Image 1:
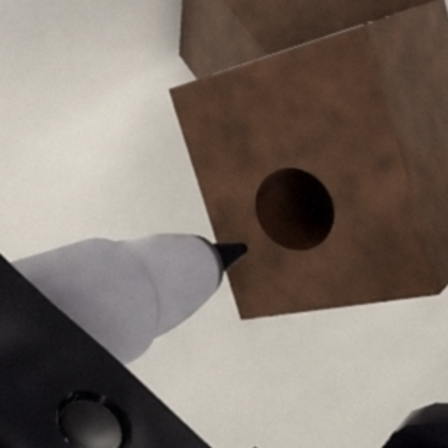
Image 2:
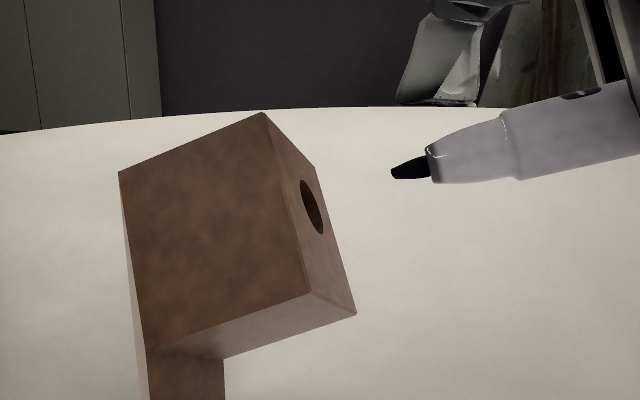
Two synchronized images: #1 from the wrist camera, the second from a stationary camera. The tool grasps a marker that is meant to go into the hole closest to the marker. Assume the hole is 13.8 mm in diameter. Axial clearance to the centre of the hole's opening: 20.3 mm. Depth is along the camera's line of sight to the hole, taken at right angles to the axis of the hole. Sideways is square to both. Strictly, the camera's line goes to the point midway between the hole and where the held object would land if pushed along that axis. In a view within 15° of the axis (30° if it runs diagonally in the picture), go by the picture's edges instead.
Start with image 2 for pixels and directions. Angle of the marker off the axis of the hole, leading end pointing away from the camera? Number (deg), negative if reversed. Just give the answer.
-3
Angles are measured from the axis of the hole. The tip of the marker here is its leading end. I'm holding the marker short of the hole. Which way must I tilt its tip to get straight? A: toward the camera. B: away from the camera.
B
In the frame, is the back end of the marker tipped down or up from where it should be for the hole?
down
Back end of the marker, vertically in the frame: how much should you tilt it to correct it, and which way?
7°, up
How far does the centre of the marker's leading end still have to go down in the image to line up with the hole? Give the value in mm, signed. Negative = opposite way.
+0.5
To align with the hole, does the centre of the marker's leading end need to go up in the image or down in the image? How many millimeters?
down, 0.5 mm
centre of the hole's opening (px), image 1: (293, 209)
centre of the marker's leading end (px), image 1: (235, 251)
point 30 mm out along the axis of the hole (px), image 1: (199, 270)
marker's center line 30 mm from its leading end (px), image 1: (93, 306)
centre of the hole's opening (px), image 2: (311, 207)
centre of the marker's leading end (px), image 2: (391, 174)
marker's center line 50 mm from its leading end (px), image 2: (616, 120)
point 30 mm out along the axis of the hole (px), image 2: (432, 161)
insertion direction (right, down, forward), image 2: [-0.92, 0.35, 0.20]
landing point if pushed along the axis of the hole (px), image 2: (310, 205)
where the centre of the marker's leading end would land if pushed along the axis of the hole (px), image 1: (296, 211)
